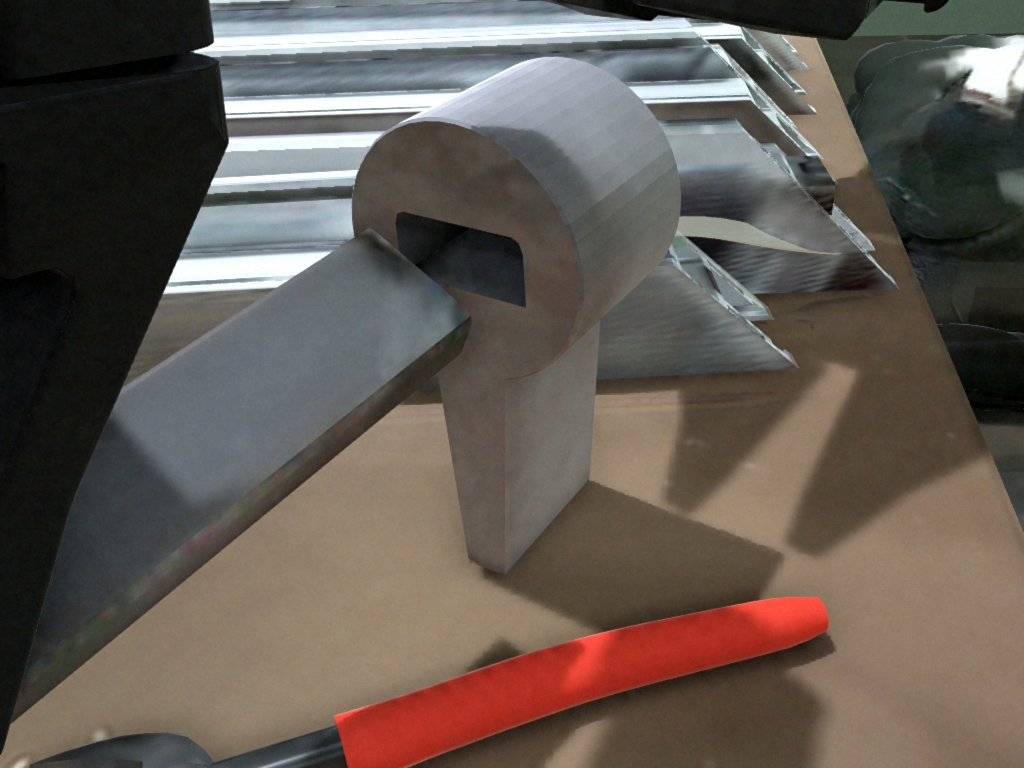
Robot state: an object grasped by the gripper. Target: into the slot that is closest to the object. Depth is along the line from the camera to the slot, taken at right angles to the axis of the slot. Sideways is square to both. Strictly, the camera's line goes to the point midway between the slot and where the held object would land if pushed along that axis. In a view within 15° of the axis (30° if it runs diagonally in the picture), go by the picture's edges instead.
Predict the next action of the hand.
Tilt the object's tail end 7° to the near side, pivoting on its leading end. Roll it 27° counterclockwise, as seen from its tail end. Then guide it straight in.
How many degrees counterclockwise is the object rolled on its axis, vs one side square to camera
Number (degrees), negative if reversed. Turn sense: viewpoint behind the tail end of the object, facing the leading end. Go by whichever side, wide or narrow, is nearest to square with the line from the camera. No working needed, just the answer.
23
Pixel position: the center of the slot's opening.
(458, 257)
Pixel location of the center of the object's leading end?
(415, 288)
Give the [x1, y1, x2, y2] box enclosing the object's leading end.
[360, 229, 472, 347]
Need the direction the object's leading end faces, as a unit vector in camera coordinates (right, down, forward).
[0.60, -0.54, 0.59]
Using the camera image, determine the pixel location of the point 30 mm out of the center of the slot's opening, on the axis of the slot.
(346, 335)
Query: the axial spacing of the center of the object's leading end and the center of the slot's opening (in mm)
12.2 mm
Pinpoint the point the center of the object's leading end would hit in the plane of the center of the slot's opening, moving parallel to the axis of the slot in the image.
(457, 258)
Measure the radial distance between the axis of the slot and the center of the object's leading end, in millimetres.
0.4 mm
